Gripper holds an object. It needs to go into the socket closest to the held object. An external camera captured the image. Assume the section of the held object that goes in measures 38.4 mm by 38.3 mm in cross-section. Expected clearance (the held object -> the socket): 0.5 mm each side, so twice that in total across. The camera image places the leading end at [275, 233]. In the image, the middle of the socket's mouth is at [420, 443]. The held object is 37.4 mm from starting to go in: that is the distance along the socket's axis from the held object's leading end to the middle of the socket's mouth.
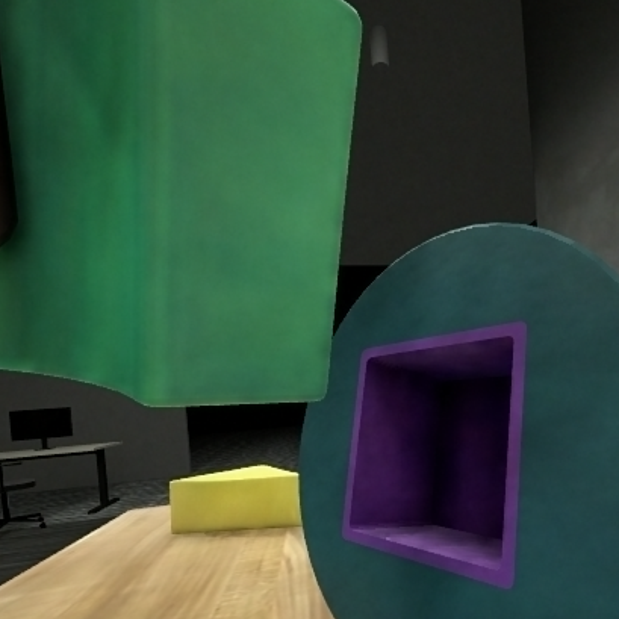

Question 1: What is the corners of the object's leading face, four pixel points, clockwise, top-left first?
[233, 111], [377, 21], [335, 403], [220, 350]
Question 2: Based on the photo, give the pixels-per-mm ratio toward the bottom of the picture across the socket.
5.0
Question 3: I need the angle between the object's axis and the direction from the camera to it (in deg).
66
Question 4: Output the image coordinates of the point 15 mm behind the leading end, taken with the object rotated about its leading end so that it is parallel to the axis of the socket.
[152, 173]
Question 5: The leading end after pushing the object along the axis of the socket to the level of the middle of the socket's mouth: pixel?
[447, 317]
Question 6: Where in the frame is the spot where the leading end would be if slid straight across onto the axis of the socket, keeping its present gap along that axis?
[233, 417]
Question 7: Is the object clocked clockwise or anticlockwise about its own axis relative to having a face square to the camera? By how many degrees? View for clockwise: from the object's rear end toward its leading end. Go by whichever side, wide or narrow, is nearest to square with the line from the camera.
7 deg anticlockwise
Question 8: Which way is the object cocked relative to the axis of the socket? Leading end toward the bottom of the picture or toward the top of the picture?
Up
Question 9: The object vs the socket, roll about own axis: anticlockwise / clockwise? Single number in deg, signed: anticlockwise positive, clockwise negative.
-17
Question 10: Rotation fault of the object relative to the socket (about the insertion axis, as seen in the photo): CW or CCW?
CW
